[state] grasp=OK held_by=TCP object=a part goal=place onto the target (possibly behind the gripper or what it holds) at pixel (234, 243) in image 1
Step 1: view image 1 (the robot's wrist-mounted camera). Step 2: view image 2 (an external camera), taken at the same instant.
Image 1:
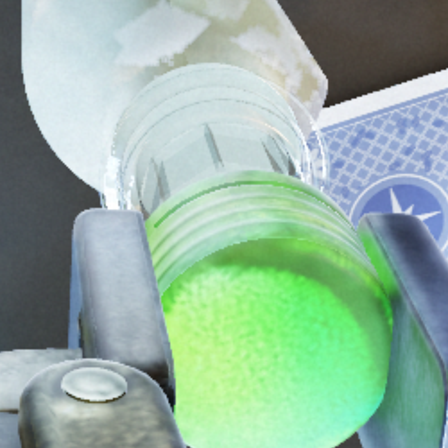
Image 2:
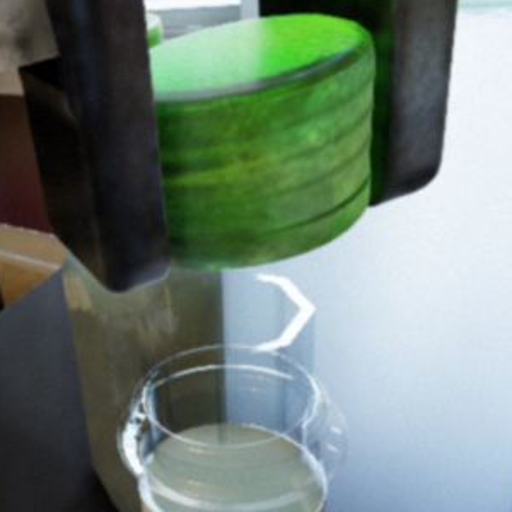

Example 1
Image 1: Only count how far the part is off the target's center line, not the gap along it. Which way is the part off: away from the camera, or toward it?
toward
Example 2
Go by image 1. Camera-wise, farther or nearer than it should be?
Nearer
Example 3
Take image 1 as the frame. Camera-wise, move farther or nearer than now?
Farther
